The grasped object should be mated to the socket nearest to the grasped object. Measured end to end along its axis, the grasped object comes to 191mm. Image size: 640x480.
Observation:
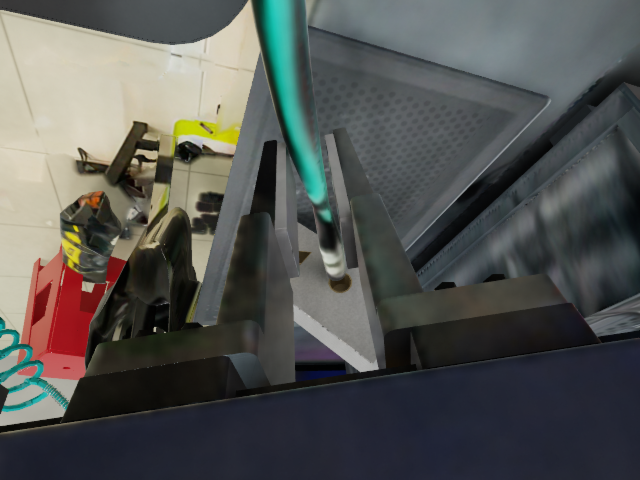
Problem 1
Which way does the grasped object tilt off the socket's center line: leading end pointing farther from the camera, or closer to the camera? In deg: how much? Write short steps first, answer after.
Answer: If it were straight, the grasped object would be seen about 27° from end-on
It's seen about 26° from end-on
Its rear end leans 27 - 26 = 1° closer to the camera, so its leading end points farther from the camera
So: Farther, 1°

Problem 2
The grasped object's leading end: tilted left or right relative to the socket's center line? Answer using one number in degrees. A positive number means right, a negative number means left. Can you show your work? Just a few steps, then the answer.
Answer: Leading end at (336,272)
50 mm back along its center line: (328,224)
If it were straight, that would be at (330,221)
The difference has a component of 2.3 px left
At about 2.23 px/mm, that's 2.3 / 2.23 = 1.0 mm
Its rear end leans asin(1.0 / 50) = 1° that way, so its leading end points right
So: +1

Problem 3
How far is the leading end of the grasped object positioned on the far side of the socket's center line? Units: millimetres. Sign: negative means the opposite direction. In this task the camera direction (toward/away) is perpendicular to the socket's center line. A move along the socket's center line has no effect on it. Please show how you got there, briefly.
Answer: Leading end at (336,272), socket at (340,282)
Gap along the axis ≈ 5.9 mm
Pushed straight in, it lands at (336,276)
Its miss has a component of 5.5 px farther from the camera
Scale that way ≈ 1.58 px/mm
Offset = 5.5 / 1.58 = 3.5 mm
So: +3.5

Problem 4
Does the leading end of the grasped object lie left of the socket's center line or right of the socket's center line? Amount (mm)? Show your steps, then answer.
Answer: Leading end at (336,272), socket at (340,282)
Gap along the axis ≈ 5.9 mm
Pushed straight in, it lands at (336,276)
Its miss has a component of 3.0 px left
Scale that way ≈ 1.76 px/mm
Offset = 3.0 / 1.76 = 1.7 mm
So: Left, 1.7 mm

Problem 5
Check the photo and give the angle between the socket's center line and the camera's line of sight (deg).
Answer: 26°
